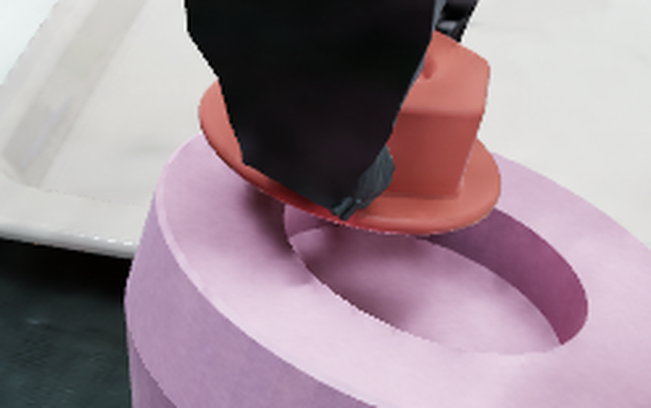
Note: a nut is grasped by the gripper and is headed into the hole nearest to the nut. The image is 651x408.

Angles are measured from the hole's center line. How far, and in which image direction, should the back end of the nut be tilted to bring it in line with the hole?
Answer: 2° to the right

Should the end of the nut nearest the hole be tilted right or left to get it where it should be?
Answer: left

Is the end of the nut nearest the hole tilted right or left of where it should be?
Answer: right

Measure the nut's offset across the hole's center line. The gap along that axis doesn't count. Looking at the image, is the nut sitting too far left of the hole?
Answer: Yes

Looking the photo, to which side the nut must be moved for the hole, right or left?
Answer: Right

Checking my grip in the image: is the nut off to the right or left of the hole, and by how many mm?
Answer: Left, 13.2 mm
